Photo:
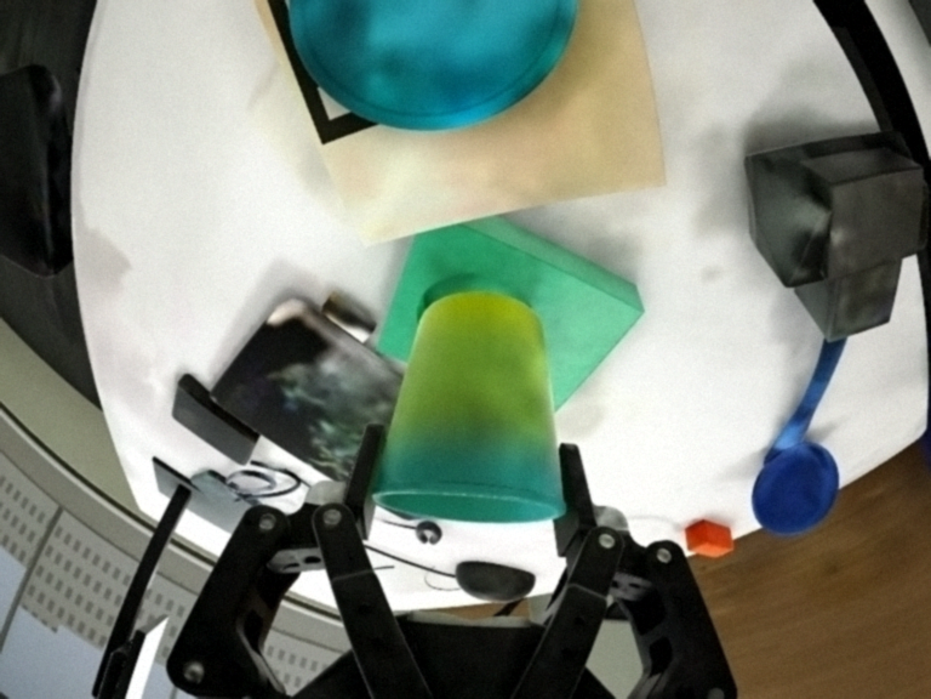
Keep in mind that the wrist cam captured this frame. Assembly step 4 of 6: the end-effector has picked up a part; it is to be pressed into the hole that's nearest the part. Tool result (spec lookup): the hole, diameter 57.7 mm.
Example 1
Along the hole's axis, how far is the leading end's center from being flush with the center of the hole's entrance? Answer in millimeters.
20.3 mm
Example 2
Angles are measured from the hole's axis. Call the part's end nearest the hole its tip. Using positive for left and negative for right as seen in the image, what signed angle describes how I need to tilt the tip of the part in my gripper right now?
-5°
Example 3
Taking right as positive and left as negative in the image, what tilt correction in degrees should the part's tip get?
5°
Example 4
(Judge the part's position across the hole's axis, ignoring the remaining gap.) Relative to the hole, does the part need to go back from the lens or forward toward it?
Back from the lens, 15.1 mm.
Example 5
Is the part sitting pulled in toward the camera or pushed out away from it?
Pulled in toward the camera, 15.1 mm.
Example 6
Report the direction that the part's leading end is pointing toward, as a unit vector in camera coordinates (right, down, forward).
[0.08, -0.85, 0.51]
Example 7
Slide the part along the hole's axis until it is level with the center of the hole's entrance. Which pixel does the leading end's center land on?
[486, 300]
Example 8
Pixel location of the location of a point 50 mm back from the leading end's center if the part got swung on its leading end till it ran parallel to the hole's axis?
[463, 423]
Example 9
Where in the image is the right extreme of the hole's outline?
[533, 335]
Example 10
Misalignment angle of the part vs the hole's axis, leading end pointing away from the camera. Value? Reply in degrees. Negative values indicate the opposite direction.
-16
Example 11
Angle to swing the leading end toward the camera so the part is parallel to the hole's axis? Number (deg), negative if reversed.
-16
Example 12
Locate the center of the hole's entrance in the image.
[475, 323]
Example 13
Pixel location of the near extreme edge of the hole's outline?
[484, 273]
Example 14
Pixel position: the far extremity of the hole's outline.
[467, 365]
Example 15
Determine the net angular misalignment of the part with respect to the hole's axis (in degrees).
17°
